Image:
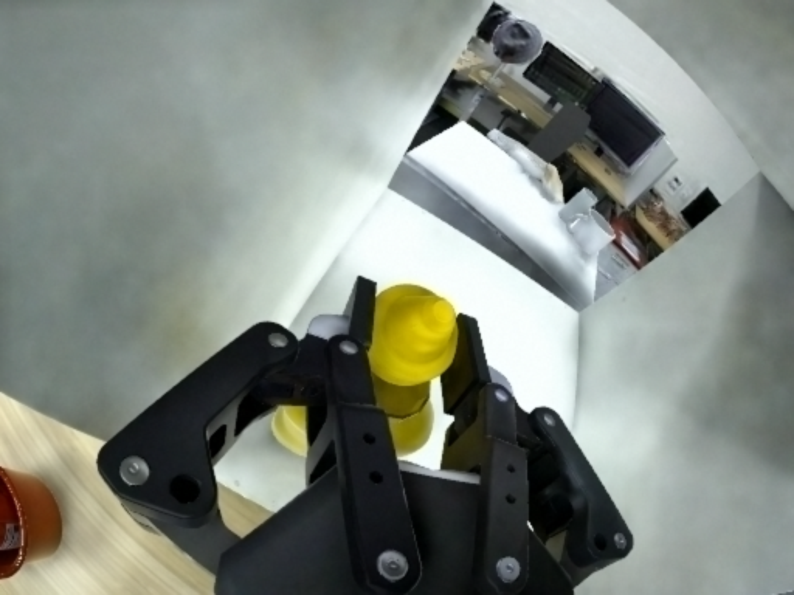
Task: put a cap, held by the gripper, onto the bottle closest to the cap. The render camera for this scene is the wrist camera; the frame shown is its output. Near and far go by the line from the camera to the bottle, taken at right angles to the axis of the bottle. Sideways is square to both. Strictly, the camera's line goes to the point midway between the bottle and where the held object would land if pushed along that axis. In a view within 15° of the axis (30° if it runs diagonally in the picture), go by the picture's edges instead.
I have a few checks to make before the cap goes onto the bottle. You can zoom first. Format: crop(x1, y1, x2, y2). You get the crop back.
crop(270, 220, 520, 470)
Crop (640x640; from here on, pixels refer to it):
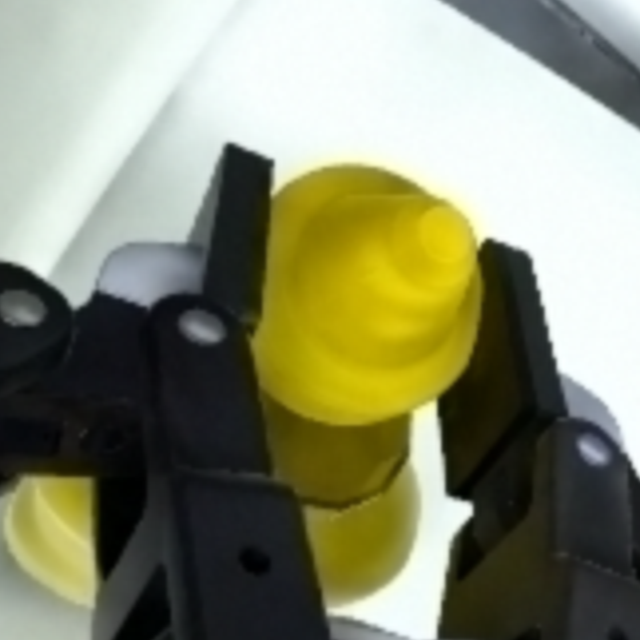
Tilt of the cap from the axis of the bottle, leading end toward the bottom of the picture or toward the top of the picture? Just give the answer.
Up
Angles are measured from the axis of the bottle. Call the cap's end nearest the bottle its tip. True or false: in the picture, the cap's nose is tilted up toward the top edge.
True
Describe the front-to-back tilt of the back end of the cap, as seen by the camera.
Leaning toward the camera
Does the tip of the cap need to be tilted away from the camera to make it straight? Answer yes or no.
no
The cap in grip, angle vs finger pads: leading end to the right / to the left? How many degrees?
0°
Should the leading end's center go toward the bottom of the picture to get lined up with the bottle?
Yes
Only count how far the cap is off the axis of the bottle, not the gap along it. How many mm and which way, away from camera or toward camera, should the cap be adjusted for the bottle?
8.9 mm toward the camera.
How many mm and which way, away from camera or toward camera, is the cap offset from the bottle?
8.9 mm away from the camera.
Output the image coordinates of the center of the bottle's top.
[324, 412]
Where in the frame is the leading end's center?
[342, 303]
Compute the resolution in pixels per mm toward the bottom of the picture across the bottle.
6.2
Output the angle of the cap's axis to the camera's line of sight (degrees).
26°
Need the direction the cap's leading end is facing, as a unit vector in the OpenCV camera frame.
[-0.34, 0.34, 0.88]
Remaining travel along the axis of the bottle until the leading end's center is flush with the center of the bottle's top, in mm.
11.8 mm
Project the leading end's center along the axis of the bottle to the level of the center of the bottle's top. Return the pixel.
[314, 331]
